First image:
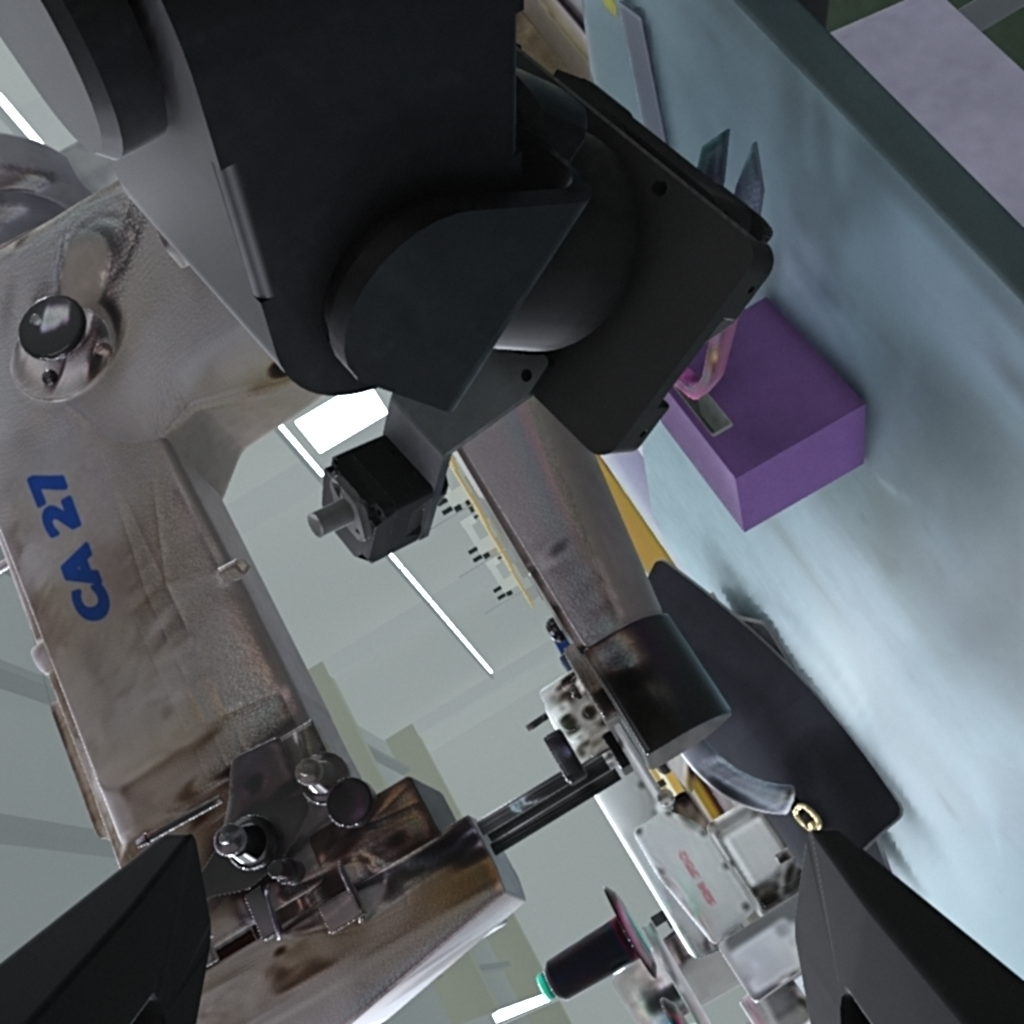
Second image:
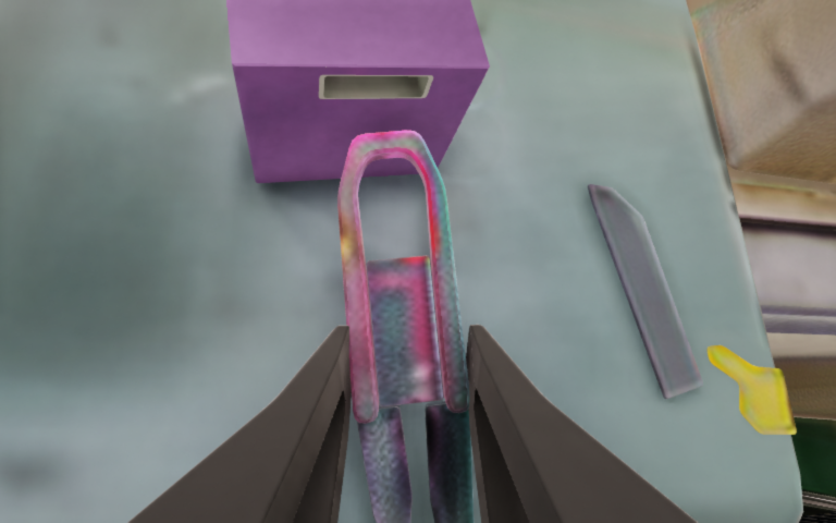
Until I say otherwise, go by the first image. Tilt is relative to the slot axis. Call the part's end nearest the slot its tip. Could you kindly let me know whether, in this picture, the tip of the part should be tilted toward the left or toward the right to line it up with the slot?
The tip should be tilted toward the right.
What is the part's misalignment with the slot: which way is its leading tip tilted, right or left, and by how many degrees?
Left, 16 degrees
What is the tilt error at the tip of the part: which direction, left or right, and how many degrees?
Left, 16°
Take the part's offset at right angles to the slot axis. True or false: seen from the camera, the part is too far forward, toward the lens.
True
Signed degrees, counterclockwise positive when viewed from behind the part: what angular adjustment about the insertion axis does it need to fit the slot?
-13
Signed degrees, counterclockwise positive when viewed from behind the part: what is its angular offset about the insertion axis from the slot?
+13
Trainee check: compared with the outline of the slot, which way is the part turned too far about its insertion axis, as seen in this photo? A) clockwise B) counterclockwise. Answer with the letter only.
B
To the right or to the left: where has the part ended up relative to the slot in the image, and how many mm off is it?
To the left, 4.4 mm
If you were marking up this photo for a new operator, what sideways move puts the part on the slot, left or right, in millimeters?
Right, 4.4 mm
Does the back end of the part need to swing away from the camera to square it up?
No
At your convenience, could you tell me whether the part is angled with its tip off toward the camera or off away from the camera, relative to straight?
Toward
